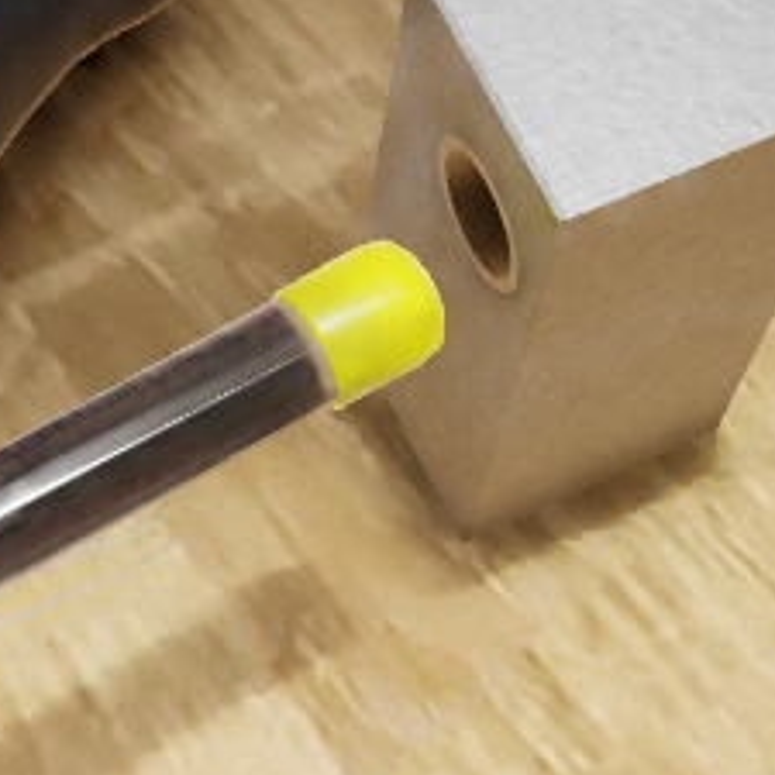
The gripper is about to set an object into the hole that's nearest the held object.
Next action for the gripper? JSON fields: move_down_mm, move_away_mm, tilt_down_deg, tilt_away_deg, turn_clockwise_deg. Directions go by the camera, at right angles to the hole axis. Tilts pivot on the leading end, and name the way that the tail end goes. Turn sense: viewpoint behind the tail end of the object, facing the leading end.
{"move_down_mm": -3.8, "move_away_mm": 4.8, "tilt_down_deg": -6, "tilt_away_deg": 5, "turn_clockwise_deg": 0}
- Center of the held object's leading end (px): (418, 289)
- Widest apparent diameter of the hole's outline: 141 px
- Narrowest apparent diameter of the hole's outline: 42 px
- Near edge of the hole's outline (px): (497, 205)
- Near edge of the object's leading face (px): (439, 281)
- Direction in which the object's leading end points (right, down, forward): [0.81, -0.42, 0.41]
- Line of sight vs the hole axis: 73°
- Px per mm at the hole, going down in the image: 12.2
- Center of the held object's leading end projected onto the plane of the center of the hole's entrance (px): (511, 251)
